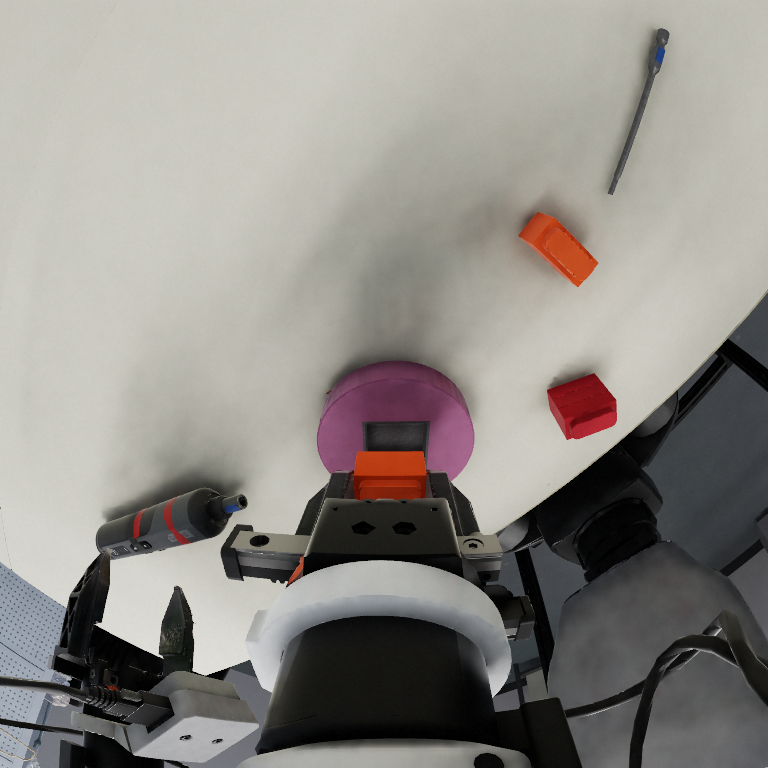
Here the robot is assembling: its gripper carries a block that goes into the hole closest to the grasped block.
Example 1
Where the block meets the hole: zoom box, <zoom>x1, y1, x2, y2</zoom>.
<zoom>330, 400, 470, 540</zoom>
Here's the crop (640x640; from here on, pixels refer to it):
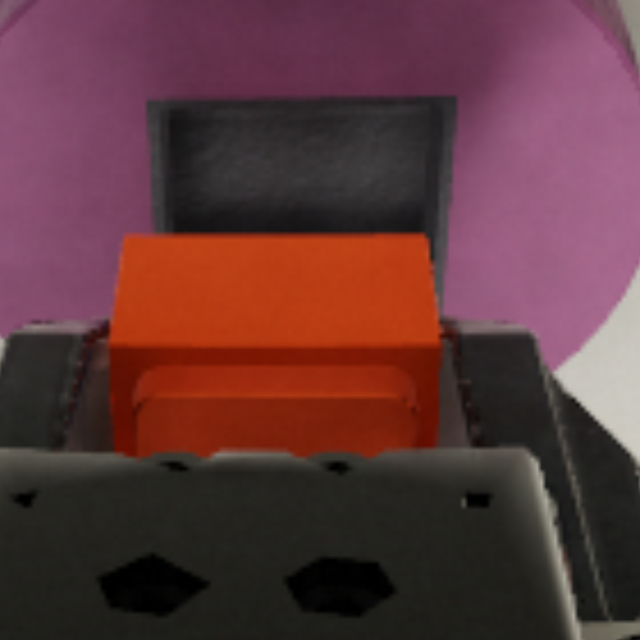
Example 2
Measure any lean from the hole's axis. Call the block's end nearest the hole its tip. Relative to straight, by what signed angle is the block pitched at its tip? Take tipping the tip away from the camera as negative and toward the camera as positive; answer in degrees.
-10°
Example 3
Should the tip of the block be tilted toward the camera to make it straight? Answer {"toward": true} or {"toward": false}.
{"toward": true}
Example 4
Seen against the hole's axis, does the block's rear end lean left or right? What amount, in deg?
0°
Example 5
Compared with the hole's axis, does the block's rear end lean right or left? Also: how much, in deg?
0°
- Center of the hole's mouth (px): [301, 217]
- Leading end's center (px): [275, 359]
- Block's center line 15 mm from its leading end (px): [275, 444]
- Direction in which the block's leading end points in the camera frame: [0.01, -0.36, 0.93]
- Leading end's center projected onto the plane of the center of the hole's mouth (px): [273, 214]
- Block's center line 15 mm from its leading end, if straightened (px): [276, 462]
